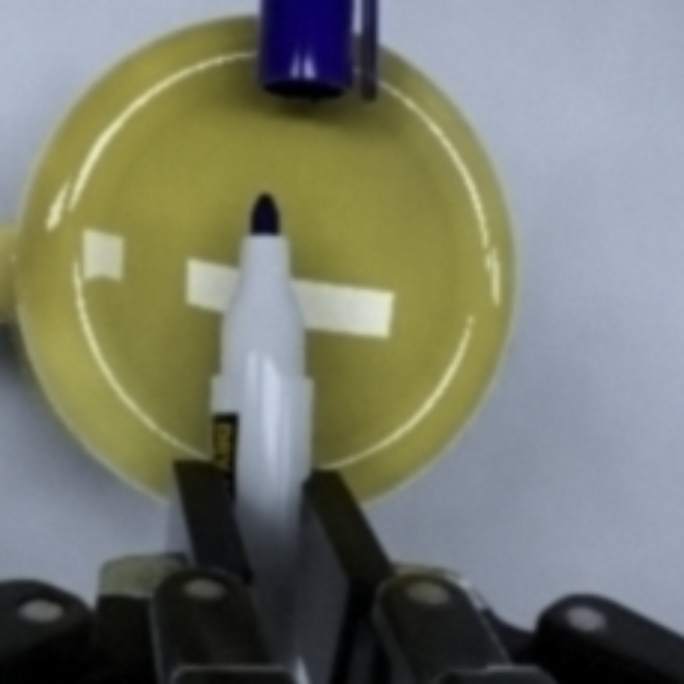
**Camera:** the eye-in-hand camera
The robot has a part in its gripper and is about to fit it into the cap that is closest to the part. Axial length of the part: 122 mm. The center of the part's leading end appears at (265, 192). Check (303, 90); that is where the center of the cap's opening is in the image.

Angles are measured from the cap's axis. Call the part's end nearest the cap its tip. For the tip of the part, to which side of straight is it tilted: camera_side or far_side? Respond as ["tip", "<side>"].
["tip", "far_side"]
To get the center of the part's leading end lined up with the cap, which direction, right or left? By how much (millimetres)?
5.1 mm right
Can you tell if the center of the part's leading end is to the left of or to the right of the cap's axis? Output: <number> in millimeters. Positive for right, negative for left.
-5.1
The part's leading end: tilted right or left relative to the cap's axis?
Left
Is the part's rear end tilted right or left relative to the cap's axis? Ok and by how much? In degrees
3 deg right
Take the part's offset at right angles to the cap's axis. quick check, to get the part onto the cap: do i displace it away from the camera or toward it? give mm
away from the camera, 6.8 mm
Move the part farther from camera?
Yes
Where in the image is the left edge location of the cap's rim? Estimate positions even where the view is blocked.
(262, 87)
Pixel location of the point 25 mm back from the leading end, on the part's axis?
(263, 355)
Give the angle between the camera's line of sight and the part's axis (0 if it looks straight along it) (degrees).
75
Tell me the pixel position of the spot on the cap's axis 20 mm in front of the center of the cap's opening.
(296, 212)
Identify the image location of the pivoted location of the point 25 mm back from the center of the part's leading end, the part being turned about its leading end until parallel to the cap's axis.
(253, 355)
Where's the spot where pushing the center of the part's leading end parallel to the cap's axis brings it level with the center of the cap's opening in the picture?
(271, 77)
